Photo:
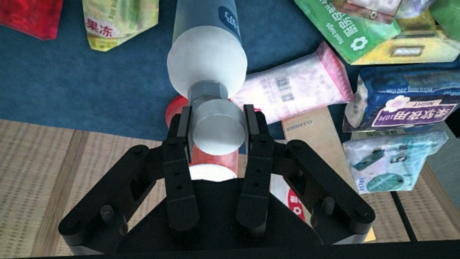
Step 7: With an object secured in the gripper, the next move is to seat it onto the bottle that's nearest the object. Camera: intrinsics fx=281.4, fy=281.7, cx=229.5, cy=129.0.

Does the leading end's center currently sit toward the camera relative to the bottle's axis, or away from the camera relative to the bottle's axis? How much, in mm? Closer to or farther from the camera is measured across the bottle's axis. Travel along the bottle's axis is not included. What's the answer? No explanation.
Toward, 4 mm
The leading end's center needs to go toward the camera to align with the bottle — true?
No
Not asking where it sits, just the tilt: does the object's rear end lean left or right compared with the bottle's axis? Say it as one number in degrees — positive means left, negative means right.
1
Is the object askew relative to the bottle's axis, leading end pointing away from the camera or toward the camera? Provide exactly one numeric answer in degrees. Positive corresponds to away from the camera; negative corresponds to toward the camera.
12
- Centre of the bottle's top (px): (208, 108)
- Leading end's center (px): (218, 120)
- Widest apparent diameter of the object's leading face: 51 px
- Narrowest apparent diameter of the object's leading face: 41 px
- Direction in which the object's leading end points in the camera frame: [-0.05, -0.62, 0.78]
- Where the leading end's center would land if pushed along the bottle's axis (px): (217, 104)
